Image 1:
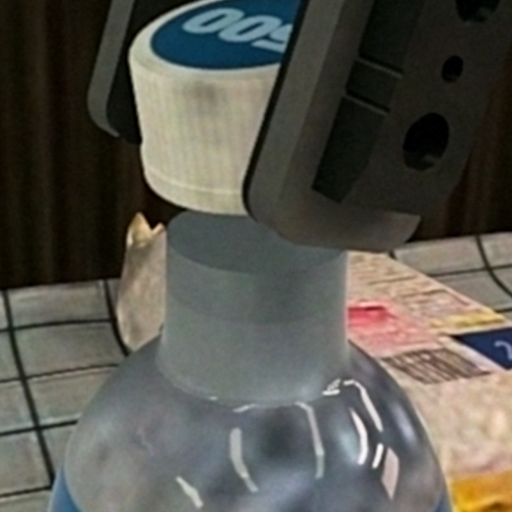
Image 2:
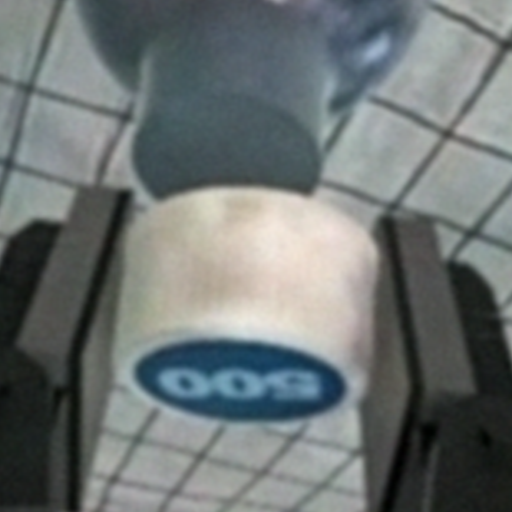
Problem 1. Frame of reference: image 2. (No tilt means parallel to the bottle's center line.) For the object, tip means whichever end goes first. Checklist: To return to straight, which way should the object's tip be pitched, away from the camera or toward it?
The tip should be pitched 10° away from the camera.
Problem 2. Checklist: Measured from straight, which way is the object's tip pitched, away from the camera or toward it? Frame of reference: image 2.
The tip is pitched 10° toward the camera.
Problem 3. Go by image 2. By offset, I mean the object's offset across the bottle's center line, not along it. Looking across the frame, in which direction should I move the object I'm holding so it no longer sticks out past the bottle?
To the left.
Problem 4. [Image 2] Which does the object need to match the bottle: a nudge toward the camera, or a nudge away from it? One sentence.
It needs a nudge toward the camera.
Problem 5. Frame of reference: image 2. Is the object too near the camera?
No
